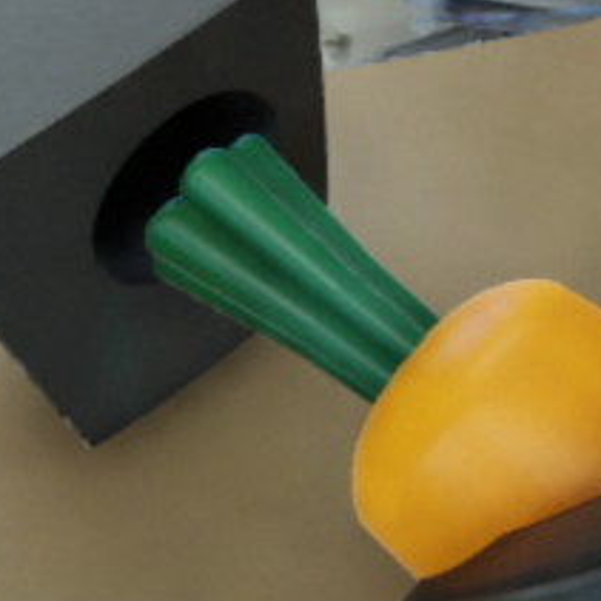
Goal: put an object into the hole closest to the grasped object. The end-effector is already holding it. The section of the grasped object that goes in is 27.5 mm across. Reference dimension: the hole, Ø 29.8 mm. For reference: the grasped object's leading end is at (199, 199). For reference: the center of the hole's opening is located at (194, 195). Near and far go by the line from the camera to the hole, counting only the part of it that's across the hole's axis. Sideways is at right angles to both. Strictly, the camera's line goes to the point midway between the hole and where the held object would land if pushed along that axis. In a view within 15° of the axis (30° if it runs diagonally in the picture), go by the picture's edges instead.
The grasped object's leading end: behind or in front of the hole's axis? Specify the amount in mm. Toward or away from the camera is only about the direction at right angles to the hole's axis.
in front, 3 mm
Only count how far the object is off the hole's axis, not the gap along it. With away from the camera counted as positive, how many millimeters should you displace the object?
3 mm
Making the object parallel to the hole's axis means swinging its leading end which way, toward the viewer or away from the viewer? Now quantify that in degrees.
away, 6 degrees
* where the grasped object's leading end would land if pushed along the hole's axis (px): (183, 184)
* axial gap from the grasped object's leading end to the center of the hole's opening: 3 mm
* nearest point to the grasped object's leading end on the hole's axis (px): (210, 209)
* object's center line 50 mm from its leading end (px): (543, 468)
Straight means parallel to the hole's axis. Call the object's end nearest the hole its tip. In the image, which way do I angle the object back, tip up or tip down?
Tip up
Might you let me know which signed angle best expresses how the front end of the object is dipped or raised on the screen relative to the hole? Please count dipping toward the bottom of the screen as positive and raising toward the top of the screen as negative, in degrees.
+4°
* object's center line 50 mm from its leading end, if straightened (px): (522, 501)
